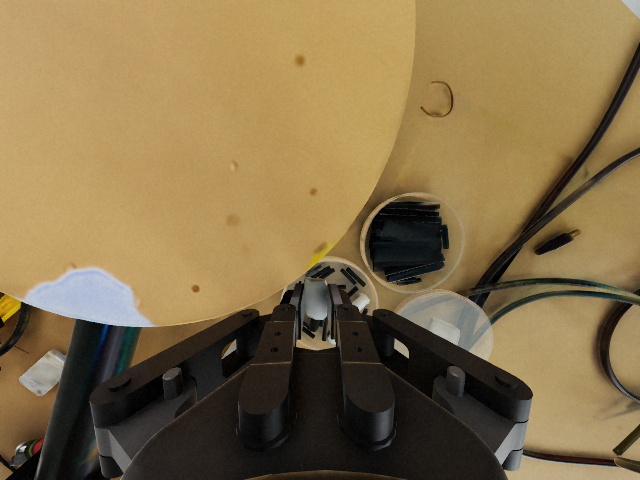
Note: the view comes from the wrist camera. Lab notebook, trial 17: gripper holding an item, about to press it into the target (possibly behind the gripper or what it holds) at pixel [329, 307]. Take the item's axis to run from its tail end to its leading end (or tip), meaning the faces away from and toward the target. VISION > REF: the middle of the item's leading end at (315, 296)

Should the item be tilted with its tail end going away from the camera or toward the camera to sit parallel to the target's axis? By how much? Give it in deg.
0°
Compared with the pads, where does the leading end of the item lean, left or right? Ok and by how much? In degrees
0°
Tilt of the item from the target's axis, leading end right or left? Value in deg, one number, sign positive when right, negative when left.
0
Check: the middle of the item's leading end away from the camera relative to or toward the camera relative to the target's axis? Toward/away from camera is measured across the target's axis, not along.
toward
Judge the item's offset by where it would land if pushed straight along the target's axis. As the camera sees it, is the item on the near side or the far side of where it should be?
the near side
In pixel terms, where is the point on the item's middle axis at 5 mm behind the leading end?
(315, 299)
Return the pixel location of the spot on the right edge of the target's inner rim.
(376, 303)
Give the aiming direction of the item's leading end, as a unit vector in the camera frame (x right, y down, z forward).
[-0.02, -0.15, 0.99]
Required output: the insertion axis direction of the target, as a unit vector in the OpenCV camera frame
[-0.02, -0.15, 0.99]
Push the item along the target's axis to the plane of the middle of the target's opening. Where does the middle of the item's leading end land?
(315, 283)
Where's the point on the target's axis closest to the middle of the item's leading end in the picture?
(331, 324)
